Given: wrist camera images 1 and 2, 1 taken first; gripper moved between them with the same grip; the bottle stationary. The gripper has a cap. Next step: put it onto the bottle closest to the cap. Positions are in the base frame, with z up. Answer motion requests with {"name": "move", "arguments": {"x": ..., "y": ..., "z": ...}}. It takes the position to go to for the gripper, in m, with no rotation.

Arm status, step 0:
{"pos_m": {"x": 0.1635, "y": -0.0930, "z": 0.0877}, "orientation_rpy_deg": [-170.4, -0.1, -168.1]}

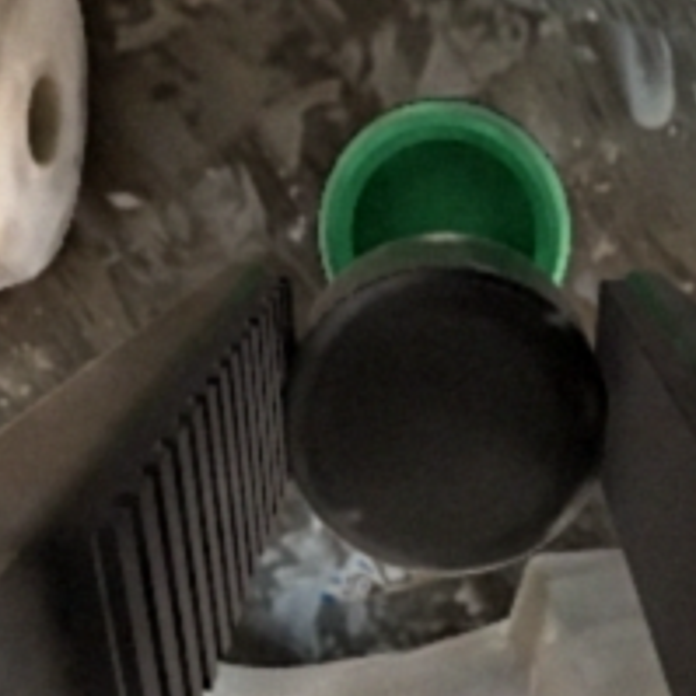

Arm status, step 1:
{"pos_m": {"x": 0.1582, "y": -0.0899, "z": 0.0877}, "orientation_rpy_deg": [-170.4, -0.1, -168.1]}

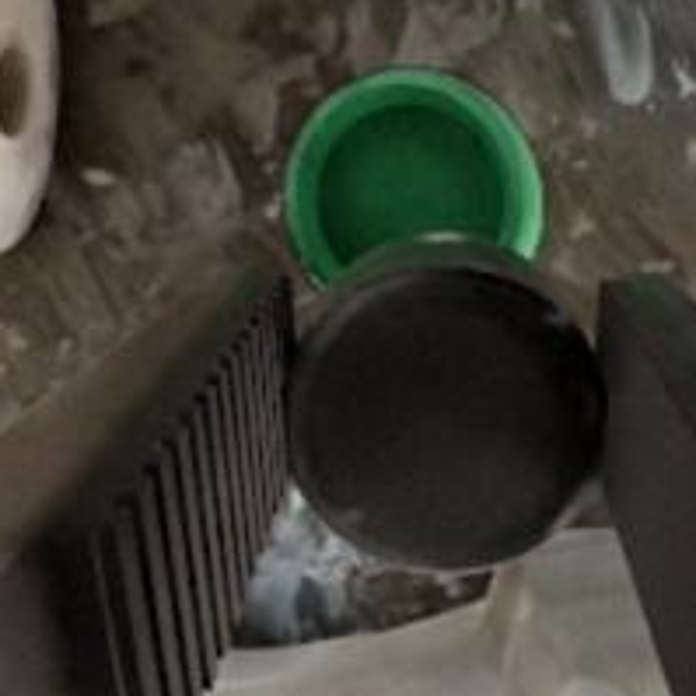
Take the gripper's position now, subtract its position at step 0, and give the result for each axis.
{"x": -0.0053, "y": 0.0031, "z": 0.0000}
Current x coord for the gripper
0.1582 m
